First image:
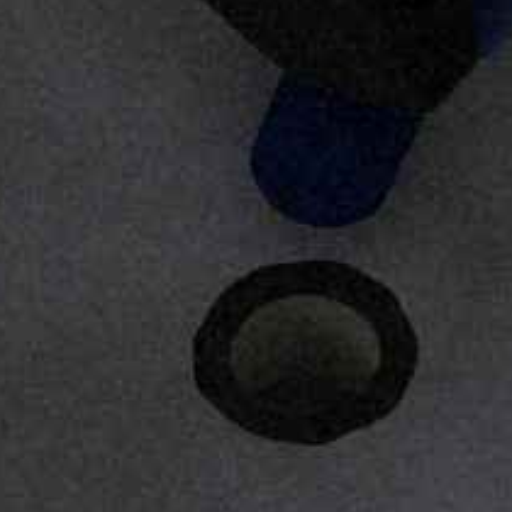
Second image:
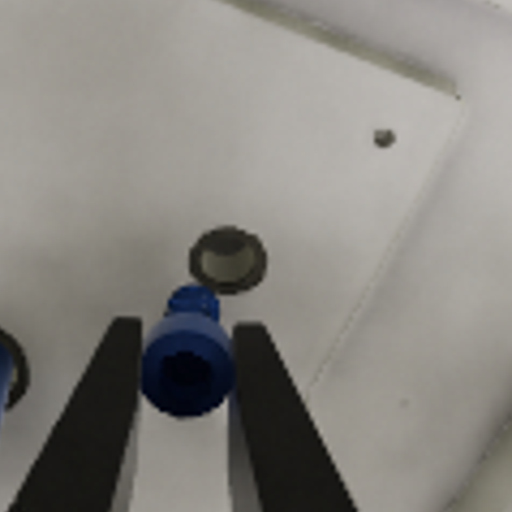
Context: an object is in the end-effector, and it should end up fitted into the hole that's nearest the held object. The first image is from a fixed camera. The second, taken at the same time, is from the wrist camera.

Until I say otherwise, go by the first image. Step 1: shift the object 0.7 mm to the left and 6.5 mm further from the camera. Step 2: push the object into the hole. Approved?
No. That move goes the wrong way. Swing the object's back end 13 degrees to the left and 5 degrees further from the camera, pivoting on its leading end. Move the object 0.7 mm to the left and 6.5 mm nearer to the camera. Then push it straight in.
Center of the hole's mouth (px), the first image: (305, 349)
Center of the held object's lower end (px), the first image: (320, 169)
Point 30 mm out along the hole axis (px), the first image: (308, 25)
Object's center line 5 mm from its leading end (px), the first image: (340, 123)
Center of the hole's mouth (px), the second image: (228, 262)
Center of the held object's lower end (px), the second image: (193, 307)
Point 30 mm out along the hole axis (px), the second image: (238, 368)
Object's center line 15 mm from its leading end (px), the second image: (189, 341)
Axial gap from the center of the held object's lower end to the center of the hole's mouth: 8.9 mm
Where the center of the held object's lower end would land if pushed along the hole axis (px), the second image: (192, 278)
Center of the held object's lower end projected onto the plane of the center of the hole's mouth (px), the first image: (318, 257)
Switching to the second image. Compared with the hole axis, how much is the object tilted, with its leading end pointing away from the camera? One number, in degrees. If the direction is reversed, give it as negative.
13
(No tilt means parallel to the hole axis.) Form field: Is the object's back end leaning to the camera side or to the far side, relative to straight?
The back end leans 13° to the camera side.
